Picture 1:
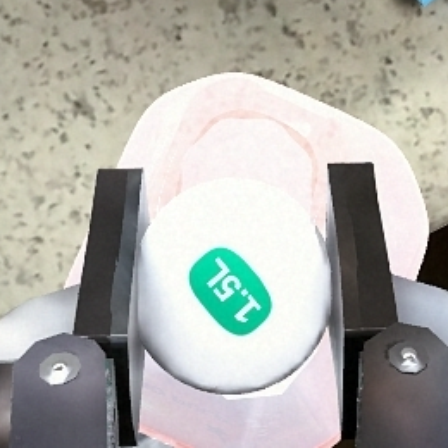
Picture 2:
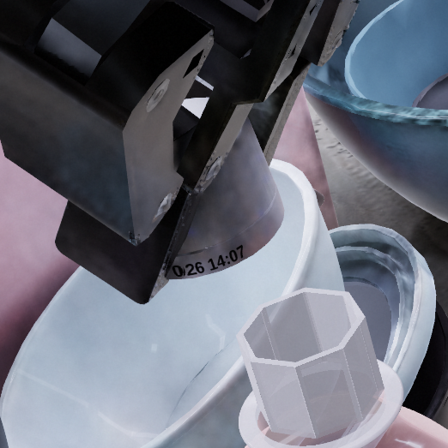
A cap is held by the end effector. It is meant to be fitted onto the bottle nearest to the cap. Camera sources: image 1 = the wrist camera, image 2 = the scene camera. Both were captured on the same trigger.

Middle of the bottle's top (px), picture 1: (249, 330)
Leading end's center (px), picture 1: (234, 274)
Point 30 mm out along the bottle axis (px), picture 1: (250, 373)
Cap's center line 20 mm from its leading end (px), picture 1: (231, 292)
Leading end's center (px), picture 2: (205, 232)
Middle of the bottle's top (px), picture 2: (299, 326)
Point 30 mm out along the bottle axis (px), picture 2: (263, 199)
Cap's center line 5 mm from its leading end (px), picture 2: (198, 210)
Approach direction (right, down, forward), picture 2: [0.22, 0.82, 0.53]
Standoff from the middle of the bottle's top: 22.1 mm
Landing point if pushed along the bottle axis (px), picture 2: (233, 323)
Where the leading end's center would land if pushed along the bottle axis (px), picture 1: (235, 253)

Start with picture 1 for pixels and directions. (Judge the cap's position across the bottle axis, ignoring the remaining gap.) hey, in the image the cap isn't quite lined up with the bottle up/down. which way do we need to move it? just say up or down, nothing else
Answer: down

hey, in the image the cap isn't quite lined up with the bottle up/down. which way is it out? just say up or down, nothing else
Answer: up

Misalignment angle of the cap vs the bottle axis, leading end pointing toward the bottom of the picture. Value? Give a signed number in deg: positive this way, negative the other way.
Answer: 2

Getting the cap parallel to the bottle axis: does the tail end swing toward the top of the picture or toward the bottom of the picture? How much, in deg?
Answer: Down, 2°

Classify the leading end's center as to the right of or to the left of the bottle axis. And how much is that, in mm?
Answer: Left, 2.6 mm

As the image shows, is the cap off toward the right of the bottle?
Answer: No

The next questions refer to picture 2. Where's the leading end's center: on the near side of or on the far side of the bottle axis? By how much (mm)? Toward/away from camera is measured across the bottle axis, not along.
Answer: Far side, 7.5 mm

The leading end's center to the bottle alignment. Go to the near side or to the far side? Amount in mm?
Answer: Near side, 7.5 mm

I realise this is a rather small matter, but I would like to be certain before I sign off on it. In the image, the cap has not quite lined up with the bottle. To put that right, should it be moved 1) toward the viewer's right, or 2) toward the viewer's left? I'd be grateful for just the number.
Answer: 1

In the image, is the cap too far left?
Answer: Yes
